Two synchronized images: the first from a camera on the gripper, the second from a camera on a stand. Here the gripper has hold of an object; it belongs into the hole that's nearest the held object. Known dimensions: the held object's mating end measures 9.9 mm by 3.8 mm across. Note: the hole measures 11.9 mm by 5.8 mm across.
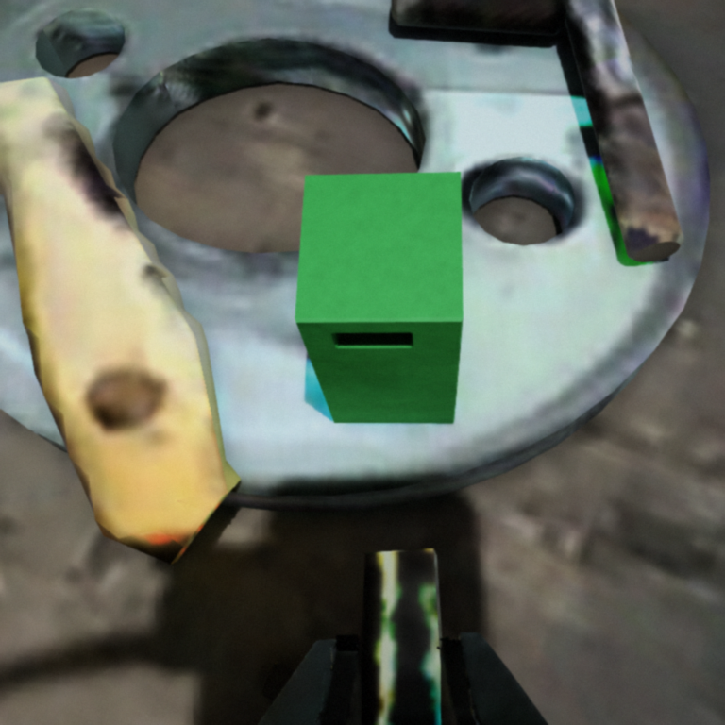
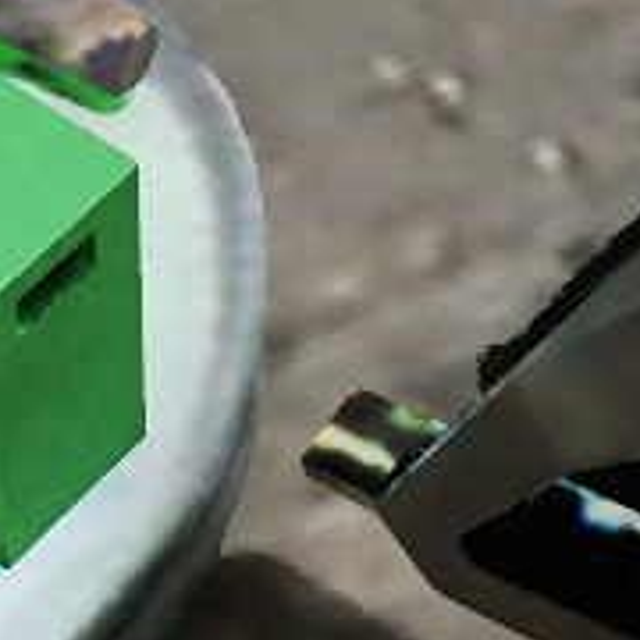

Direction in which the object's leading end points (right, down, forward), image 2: [-0.72, -0.37, 0.58]
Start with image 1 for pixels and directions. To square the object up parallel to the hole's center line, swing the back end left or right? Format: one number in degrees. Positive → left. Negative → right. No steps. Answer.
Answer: +1
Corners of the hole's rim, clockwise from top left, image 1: (330, 332), (412, 332), (413, 348), (335, 348)
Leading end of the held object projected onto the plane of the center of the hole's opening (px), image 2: (87, 273)
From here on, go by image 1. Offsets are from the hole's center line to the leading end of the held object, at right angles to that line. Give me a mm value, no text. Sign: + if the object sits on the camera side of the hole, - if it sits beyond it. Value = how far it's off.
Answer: -2.5
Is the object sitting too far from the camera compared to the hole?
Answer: Yes
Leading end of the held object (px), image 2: (331, 431)
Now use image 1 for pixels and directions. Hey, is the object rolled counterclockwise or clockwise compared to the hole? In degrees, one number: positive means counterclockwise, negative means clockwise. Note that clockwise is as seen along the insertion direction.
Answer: +8
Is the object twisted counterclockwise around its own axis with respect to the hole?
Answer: Yes
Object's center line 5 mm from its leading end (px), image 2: (374, 452)
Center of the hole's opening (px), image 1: (372, 340)
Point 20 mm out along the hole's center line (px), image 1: (368, 472)
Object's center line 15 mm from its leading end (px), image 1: (402, 670)
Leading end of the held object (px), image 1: (401, 554)
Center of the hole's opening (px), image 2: (56, 284)
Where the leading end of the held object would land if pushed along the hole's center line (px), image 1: (404, 348)
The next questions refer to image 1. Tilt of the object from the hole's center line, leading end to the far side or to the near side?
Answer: Far side
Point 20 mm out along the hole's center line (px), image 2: (214, 386)
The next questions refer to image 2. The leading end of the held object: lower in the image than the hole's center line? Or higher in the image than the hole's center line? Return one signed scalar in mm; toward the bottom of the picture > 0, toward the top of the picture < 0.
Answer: -2.5
